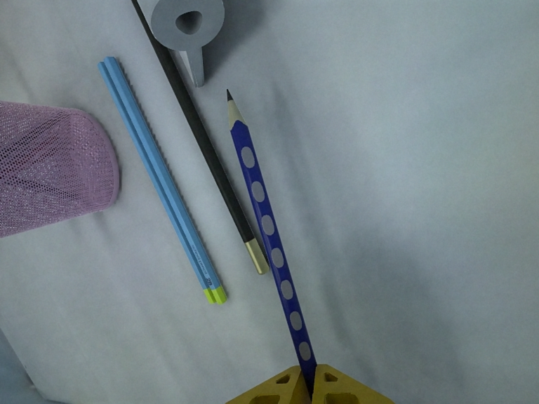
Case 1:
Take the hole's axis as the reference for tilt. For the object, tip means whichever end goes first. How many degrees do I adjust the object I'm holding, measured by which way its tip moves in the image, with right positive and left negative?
-7.9°
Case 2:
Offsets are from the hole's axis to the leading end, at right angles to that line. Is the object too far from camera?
Yes
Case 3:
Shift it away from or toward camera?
Toward
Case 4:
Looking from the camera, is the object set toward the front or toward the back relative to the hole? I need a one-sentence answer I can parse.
It is set toward the back.
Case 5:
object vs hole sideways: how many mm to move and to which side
2.6 mm, left
